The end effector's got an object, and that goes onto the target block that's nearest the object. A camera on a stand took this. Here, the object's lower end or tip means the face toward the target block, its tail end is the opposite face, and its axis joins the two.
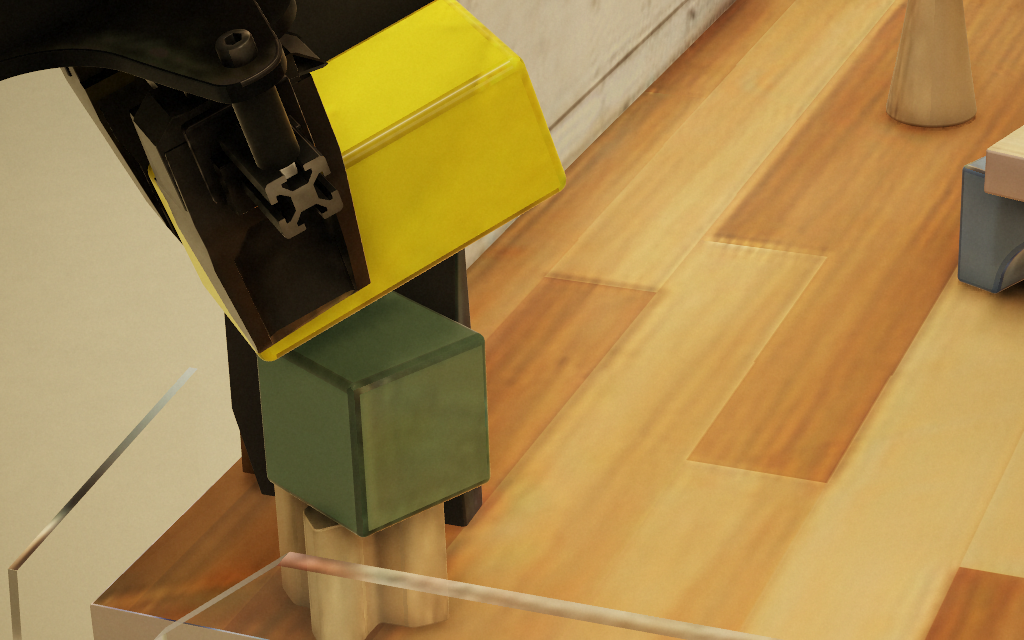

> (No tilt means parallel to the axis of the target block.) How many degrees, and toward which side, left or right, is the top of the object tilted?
16 degrees, left
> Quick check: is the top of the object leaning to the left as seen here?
Yes.
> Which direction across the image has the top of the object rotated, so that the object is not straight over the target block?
Left
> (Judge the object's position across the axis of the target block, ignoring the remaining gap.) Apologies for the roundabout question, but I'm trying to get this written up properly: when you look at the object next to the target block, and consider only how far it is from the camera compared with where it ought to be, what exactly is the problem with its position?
It's too far from the camera
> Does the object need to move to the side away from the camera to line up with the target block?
No
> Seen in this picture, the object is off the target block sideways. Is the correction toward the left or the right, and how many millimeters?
Toward the left, 4.0 mm
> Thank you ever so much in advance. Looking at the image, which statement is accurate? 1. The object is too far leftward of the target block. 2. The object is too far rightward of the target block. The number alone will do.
2
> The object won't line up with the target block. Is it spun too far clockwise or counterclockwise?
It's spun 14° too far clockwise.
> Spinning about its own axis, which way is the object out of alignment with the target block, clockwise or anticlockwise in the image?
It's out clockwise.
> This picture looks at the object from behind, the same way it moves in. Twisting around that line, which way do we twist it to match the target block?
Counterclockwise.
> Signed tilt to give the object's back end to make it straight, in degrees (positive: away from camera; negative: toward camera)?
+15°
